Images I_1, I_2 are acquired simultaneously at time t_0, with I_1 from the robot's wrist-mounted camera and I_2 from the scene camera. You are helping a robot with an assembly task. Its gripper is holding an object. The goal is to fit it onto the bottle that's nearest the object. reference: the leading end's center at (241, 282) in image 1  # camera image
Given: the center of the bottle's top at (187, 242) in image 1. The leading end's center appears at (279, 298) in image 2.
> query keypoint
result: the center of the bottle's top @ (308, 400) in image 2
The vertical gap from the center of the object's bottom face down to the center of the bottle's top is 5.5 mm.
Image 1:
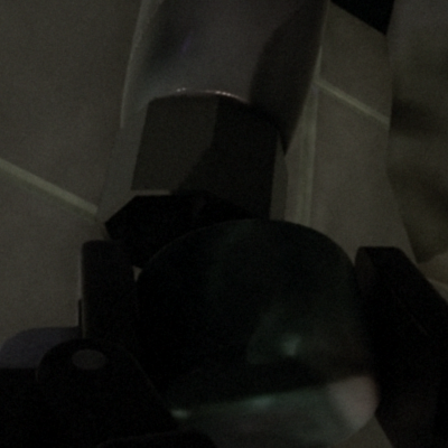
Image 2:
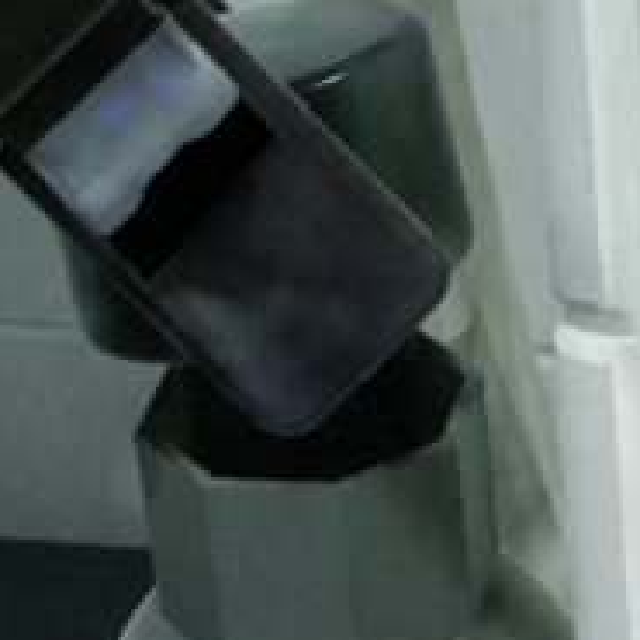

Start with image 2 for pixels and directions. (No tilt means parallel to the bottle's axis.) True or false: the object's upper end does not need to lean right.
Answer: false

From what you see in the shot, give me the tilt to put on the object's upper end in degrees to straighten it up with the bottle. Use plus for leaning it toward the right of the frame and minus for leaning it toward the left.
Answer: 7°

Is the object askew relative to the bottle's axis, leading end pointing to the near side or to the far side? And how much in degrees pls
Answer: near side, 11°

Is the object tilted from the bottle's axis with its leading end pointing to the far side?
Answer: no

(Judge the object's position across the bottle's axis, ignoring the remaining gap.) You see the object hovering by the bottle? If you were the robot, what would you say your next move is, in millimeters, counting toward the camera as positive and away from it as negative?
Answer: +9 mm

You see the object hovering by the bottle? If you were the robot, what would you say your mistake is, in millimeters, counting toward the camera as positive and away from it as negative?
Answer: -9 mm

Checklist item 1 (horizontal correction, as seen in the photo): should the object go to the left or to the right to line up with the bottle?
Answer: Right
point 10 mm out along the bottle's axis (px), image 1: (179, 294)
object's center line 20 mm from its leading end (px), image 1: (258, 394)
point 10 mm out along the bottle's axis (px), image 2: (297, 302)
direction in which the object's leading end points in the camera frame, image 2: [0.22, 0.92, 0.31]
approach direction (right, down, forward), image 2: [0.09, 0.86, 0.49]
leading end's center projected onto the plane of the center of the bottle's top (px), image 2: (285, 351)
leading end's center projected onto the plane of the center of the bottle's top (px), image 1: (244, 253)
